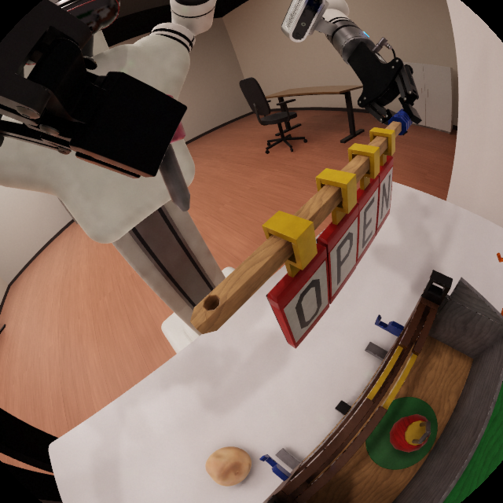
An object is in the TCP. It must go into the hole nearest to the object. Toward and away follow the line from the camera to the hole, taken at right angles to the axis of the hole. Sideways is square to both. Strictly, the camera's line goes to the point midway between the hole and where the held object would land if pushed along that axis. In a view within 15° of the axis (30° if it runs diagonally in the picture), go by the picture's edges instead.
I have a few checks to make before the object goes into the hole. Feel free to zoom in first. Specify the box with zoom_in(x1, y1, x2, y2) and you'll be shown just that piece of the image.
zoom_in(80, 130, 300, 350)
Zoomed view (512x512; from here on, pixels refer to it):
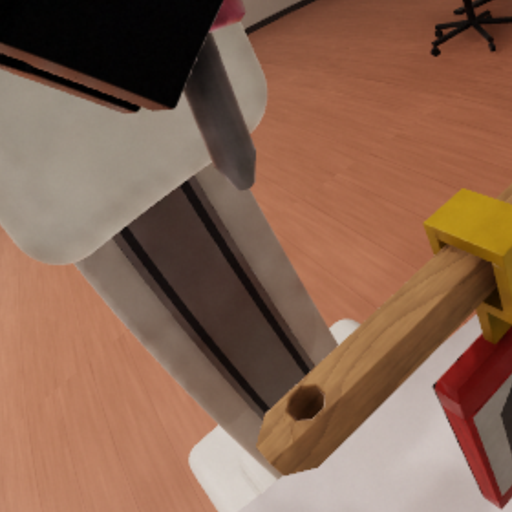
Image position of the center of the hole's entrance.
(306, 402)
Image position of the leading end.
(247, 187)
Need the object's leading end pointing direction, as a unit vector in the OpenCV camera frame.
[0.26, 0.81, 0.53]
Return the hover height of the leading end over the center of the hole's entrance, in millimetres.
35.3
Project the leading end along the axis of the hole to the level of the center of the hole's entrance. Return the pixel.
(348, 362)
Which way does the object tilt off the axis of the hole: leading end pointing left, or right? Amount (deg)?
7 degrees left
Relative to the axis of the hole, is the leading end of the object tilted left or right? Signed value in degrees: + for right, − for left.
-7
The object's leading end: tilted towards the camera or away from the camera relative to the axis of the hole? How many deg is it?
8 degrees towards
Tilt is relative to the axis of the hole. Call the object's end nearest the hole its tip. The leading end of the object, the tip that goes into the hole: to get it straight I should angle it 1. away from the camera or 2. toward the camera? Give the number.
1
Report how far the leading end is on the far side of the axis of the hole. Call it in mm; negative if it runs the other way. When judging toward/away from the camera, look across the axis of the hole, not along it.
2.0
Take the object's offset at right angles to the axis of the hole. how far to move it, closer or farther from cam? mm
closer, 2.0 mm
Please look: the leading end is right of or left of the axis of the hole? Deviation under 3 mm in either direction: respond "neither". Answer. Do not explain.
Right
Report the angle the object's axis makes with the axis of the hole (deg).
10
